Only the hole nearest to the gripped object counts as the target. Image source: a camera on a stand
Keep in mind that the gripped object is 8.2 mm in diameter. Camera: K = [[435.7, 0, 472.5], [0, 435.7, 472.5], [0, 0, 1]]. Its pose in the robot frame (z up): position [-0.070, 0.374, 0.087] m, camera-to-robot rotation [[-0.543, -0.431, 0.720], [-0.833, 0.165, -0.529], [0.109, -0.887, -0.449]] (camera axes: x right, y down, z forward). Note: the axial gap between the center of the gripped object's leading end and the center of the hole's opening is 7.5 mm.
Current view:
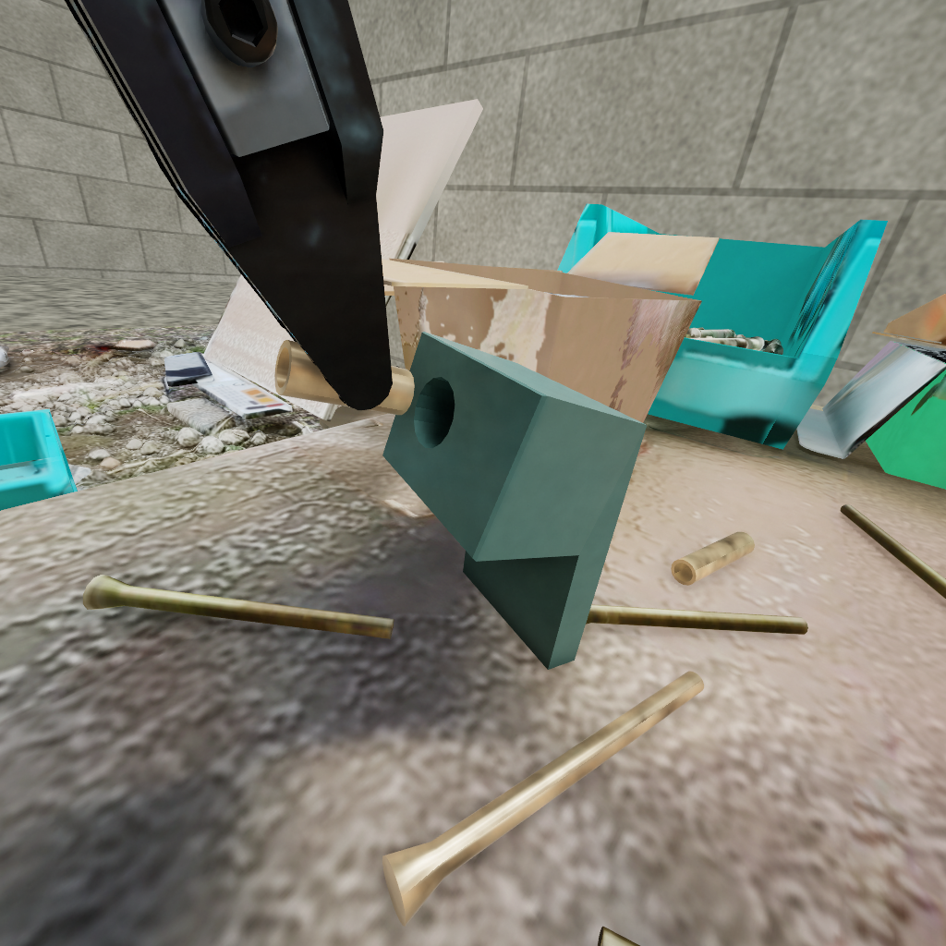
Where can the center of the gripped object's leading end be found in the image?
(402, 392)
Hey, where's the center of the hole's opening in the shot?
(433, 412)
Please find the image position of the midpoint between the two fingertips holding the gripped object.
(368, 403)
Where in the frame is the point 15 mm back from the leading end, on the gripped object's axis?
(320, 375)
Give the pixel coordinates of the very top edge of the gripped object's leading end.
(406, 369)
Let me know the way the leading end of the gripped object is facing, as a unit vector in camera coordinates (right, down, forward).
[0.77, 0.06, 0.64]
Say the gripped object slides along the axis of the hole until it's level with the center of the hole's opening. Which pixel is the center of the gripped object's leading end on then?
(436, 400)
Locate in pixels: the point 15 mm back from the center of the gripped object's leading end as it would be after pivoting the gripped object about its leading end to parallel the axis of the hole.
(320, 373)
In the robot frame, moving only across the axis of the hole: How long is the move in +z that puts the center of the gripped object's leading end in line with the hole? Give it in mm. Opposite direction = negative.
-2
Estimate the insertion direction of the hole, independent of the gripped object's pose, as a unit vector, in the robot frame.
[0.00, -0.96, -0.27]
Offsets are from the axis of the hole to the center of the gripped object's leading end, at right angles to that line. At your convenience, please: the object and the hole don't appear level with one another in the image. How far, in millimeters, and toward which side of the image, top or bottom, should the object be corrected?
Toward the bottom, 2 mm
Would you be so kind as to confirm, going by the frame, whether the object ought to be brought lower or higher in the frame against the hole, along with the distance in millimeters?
Lower, 2 mm
